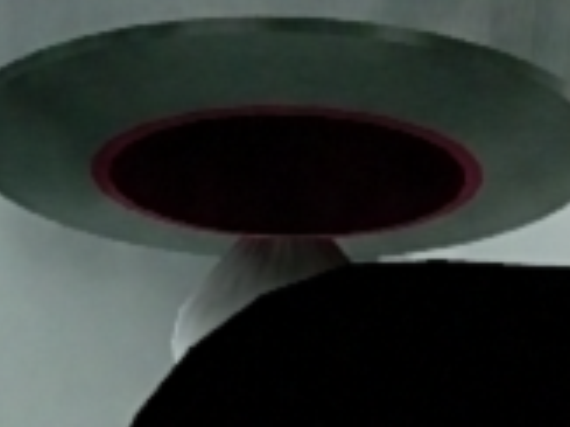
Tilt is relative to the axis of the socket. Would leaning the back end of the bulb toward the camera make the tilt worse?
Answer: No
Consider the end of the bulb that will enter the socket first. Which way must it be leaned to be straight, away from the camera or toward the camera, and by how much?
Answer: Away from the camera, 14.1°
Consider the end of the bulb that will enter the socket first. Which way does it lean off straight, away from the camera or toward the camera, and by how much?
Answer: Toward the camera, 14.1°
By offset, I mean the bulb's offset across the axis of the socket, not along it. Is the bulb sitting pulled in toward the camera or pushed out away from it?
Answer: Pushed out away from the camera, 4 mm.
